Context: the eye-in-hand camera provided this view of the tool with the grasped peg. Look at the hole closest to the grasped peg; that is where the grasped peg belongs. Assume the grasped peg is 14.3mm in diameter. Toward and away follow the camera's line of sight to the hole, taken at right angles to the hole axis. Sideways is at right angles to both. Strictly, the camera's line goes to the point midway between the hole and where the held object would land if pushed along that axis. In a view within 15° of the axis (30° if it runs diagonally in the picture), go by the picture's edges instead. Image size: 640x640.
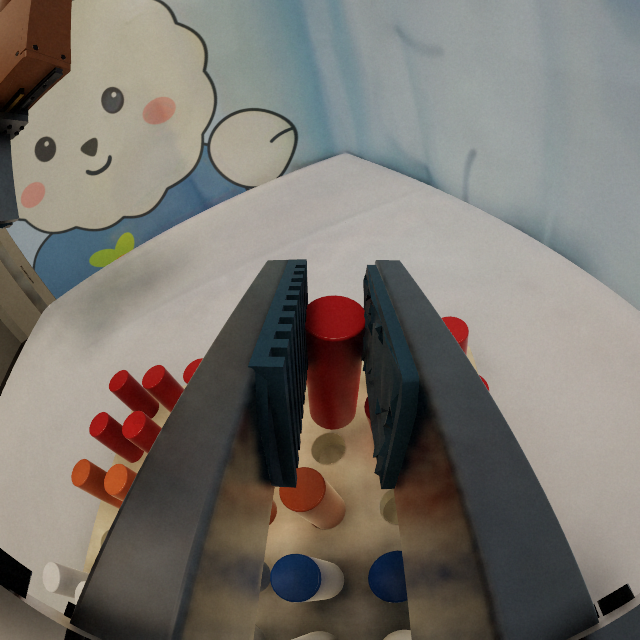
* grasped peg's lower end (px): [332, 410]
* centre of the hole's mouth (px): [328, 448]
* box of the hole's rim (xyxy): [311, 432, 345, 464]
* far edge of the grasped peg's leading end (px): [323, 392]
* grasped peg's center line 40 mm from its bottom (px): [334, 316]
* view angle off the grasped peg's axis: 30.2°
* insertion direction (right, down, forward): [0.27, 0.70, 0.66]
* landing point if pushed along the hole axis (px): [352, 449]
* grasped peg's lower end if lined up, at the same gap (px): [302, 408]
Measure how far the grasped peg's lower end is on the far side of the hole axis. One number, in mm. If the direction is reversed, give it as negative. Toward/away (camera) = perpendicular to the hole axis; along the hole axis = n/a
-6.1
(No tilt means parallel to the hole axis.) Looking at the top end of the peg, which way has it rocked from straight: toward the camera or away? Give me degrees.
Toward the camera, 6.8°
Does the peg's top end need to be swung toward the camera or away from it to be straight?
The top end needs to be swung away from the camera.
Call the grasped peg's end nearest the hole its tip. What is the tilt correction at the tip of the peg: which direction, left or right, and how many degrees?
Right, 12.8°
